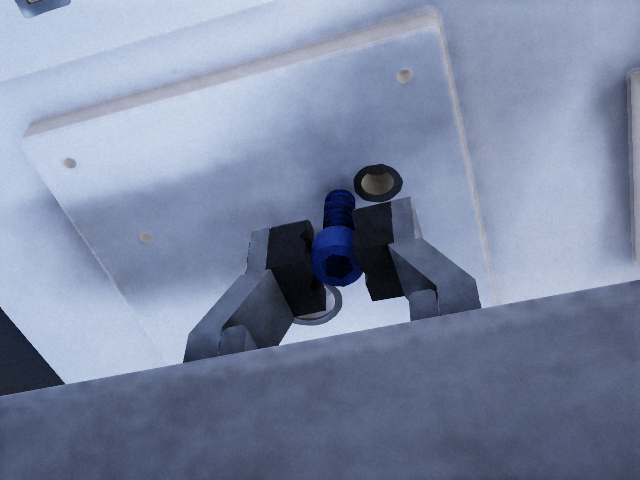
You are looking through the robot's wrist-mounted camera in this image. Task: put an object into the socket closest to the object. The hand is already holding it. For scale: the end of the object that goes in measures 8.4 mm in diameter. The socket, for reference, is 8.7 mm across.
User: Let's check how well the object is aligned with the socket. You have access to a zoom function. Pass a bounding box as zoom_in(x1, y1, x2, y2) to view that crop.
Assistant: zoom_in(240, 130, 420, 310)
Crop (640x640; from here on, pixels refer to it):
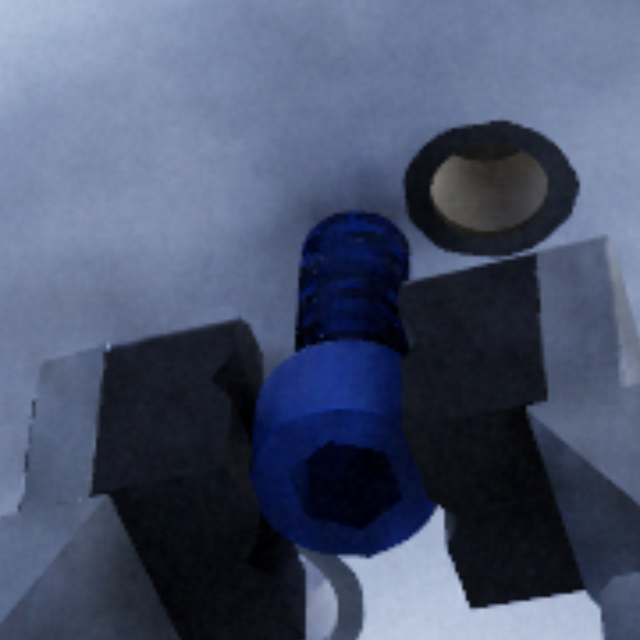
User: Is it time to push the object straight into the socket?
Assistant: Not yet. Swing the object's rear end 2° to the right and 4° further from the camera, pivoting on its leading end. Move the object 10.2 mm to the right and 3.3 mm nearer to the camera. Then push it straight in.
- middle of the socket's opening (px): [489, 191]
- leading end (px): [355, 252]
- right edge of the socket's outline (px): [549, 189]
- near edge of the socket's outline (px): [489, 143]
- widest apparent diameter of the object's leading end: 110 px
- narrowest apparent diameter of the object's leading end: 90 px
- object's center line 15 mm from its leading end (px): [346, 370]
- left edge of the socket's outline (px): [430, 193]
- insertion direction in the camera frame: [0.03, -0.65, 0.76]
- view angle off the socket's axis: 36°
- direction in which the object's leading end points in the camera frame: [0.07, -0.60, 0.80]
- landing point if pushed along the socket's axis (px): [356, 231]
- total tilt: 4°
